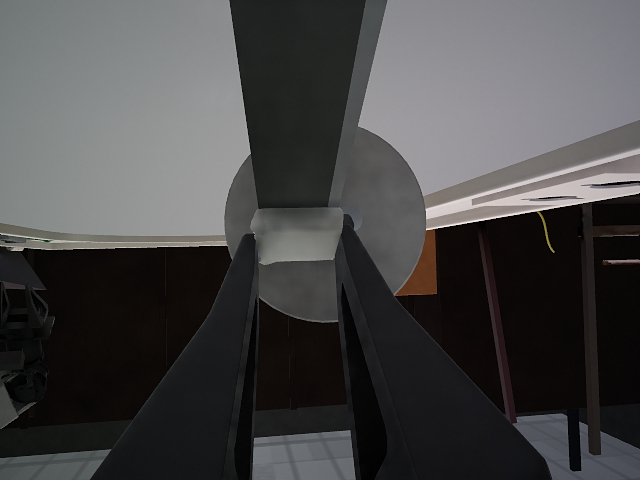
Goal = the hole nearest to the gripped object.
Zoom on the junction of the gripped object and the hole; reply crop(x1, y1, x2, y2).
crop(140, 80, 470, 410)
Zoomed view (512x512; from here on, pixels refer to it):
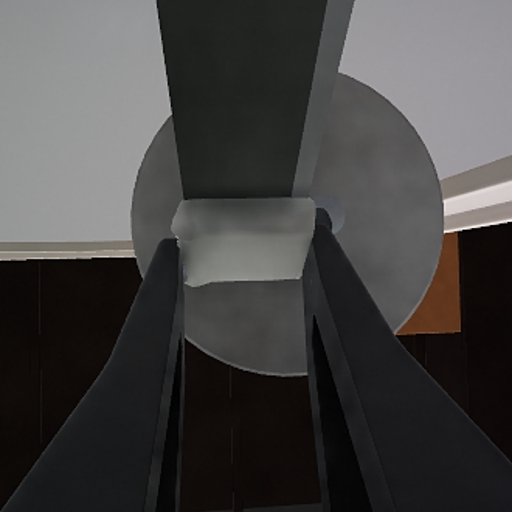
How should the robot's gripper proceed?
Tilt the gripped object's rear end 16° toward the bottom of the picture, pivoting on its leading end. Move the gripped object 9.4 mm right and 12.1 mm toward the top of the picture. Then slide it straight in.
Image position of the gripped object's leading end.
(244, 270)
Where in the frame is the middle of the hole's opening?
(288, 218)
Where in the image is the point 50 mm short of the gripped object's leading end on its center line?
(251, 149)
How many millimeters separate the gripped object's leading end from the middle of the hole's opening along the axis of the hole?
Hard to tell from nearly end-on: roughly 23 to 42 mm. A look from the side would help.
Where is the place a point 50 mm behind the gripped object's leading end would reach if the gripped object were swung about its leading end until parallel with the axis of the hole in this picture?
(238, 263)
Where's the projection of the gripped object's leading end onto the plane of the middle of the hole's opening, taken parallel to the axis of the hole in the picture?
(246, 272)
